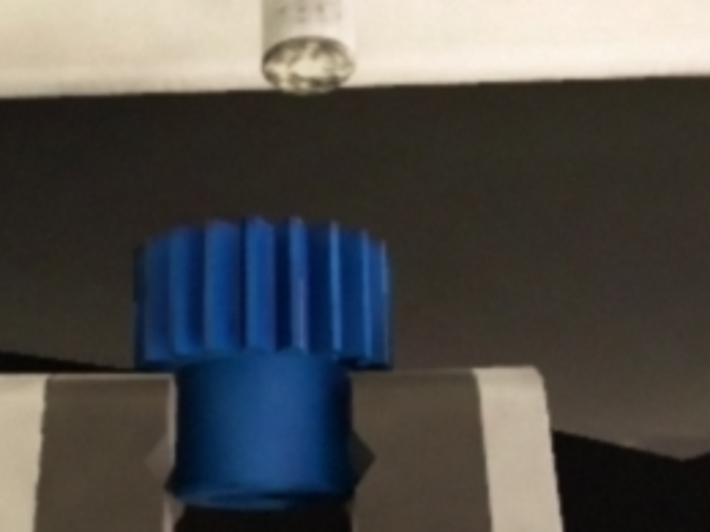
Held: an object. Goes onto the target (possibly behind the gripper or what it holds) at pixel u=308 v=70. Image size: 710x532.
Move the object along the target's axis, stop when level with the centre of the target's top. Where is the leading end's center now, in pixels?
(258, 147)
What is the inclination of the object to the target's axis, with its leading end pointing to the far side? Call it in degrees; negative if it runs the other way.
-9
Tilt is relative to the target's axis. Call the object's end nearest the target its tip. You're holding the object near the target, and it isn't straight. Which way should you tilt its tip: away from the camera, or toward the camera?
away
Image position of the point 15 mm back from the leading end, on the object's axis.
(262, 429)
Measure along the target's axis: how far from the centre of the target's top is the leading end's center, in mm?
11 mm
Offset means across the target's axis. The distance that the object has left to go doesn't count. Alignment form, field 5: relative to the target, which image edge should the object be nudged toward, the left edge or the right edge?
Right edge
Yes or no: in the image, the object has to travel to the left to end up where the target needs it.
No
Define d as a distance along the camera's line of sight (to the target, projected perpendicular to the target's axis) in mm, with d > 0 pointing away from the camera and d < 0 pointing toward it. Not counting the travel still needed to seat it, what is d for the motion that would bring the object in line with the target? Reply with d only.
-12
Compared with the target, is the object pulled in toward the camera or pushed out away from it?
Pushed out
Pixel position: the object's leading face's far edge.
(264, 290)
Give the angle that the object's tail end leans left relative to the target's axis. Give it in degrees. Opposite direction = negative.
1
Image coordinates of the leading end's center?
(260, 256)
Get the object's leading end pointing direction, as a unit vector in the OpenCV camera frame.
[0.00, -0.96, 0.27]
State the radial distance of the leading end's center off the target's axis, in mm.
13
